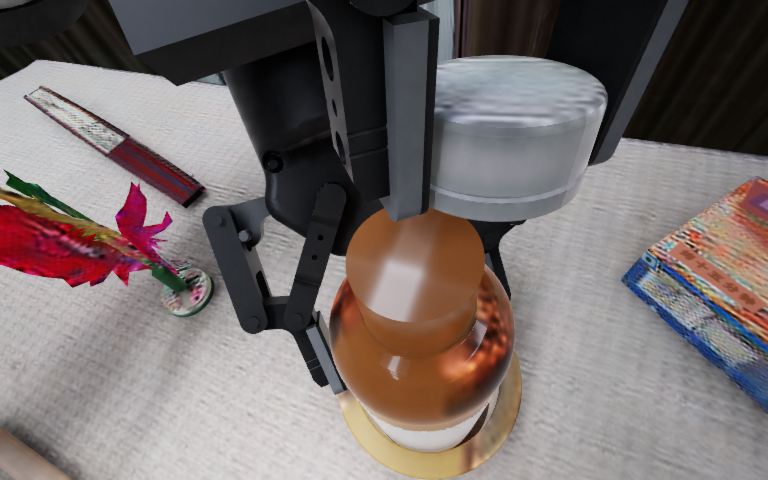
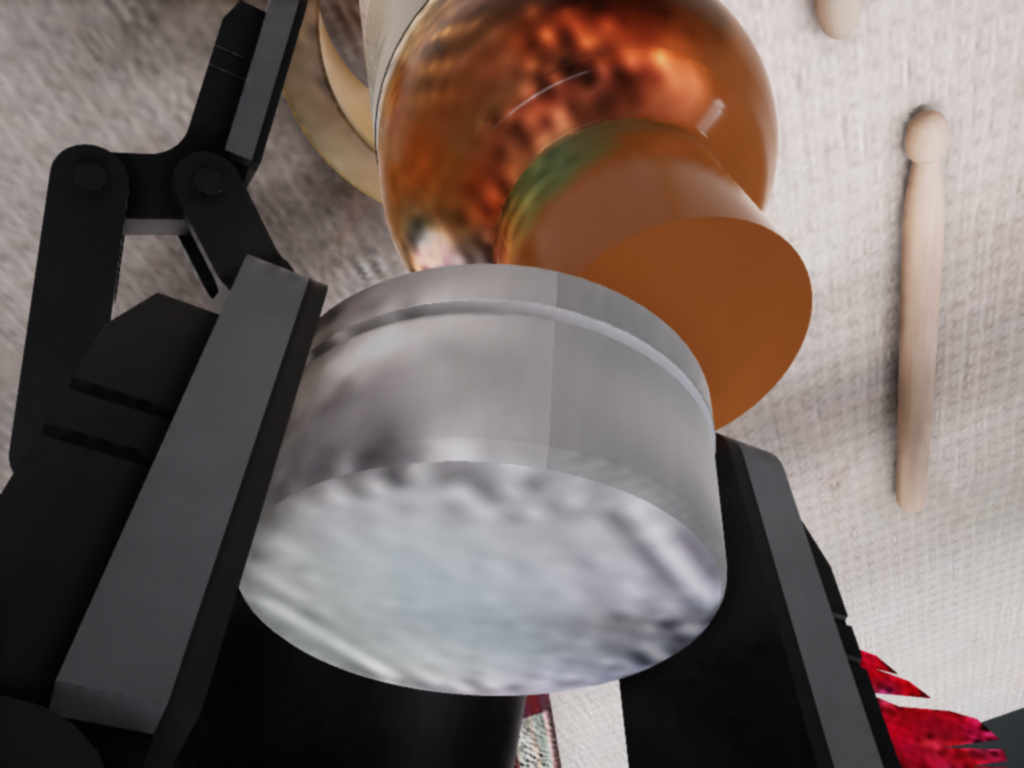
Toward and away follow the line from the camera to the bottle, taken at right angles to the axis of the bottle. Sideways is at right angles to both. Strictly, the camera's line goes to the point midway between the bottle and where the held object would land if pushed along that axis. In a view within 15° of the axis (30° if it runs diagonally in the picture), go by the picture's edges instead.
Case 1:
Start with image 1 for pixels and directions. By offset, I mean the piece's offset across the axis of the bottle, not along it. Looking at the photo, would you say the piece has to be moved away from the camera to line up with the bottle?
No
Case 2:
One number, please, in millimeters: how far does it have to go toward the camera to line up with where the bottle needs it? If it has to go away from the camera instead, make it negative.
+17 mm
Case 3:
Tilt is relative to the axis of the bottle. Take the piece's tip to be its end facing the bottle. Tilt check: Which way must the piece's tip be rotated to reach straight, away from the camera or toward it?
The tip must be rotated 15° away from the camera.
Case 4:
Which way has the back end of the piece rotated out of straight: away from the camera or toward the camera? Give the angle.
Away from the camera, 15°
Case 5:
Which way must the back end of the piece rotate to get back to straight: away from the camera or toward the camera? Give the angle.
Toward the camera, 15°
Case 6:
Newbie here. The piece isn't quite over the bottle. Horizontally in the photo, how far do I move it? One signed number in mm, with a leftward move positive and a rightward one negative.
+17 mm
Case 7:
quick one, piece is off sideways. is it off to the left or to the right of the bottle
to the right
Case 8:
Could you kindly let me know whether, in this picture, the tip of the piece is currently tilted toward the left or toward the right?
The tip is tilted toward the left.
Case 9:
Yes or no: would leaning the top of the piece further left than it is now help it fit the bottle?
yes
